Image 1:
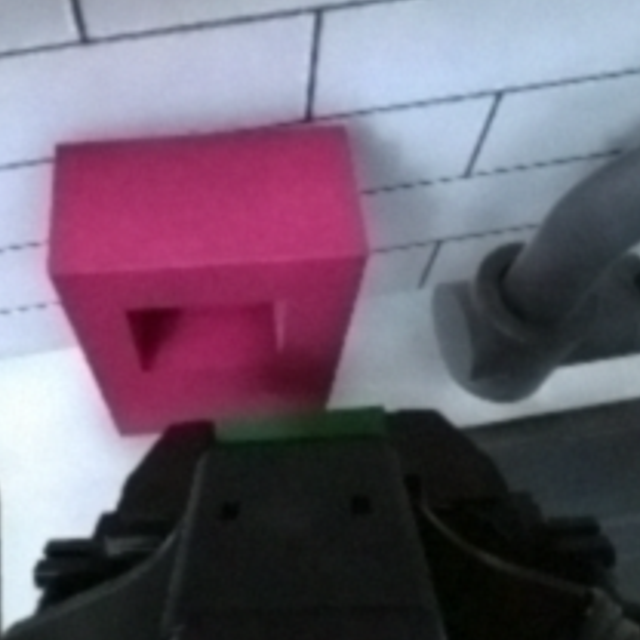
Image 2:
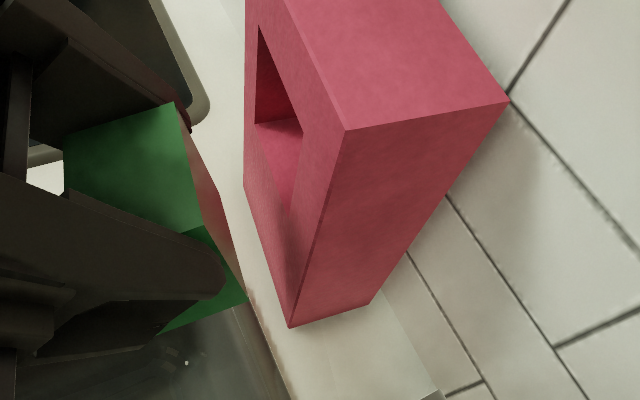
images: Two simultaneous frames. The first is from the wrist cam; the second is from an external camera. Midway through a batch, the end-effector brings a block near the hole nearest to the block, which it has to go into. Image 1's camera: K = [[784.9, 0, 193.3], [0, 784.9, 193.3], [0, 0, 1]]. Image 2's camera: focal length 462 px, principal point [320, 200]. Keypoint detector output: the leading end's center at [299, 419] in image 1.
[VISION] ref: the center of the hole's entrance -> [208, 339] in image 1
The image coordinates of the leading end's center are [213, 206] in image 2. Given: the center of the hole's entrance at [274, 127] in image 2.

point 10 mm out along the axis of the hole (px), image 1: [210, 377]
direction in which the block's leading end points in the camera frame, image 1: [-0.06, -0.93, 0.36]
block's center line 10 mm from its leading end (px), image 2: [173, 219]
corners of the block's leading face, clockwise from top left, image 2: [173, 101], [219, 194], [249, 300], [203, 224]
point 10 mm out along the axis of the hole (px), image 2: [238, 133]
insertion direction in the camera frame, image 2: [0.93, -0.21, 0.30]
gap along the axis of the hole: 22 mm
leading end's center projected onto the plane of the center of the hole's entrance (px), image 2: [296, 188]
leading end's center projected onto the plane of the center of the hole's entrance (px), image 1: [289, 334]
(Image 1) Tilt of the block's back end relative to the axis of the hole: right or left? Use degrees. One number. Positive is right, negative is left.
0
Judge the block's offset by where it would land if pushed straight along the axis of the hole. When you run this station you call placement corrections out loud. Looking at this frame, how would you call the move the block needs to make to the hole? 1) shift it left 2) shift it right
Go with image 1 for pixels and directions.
1
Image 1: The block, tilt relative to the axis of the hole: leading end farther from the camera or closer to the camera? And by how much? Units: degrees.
13° closer
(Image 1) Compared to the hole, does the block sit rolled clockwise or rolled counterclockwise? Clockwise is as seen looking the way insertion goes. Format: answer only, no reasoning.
counterclockwise
